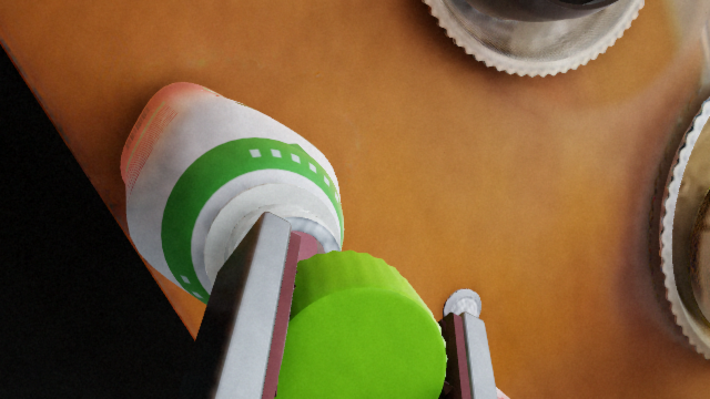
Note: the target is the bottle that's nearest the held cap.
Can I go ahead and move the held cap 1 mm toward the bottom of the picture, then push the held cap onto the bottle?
Not yet. That move goes the wrong way. Tilt the held cap's rear end 7° to the right, pivoting on its leading end. Shift the held cap 1 mm toward the top of the picture. Then push it straight on.
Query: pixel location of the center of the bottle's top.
[290, 270]
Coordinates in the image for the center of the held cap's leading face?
[337, 332]
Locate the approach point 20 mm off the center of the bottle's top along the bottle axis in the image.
[316, 301]
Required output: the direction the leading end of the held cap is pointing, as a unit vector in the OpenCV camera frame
[-0.23, -0.23, 0.95]
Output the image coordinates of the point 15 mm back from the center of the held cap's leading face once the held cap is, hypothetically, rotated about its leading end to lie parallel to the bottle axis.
[367, 370]
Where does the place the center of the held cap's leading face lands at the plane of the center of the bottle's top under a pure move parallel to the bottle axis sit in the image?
[290, 273]
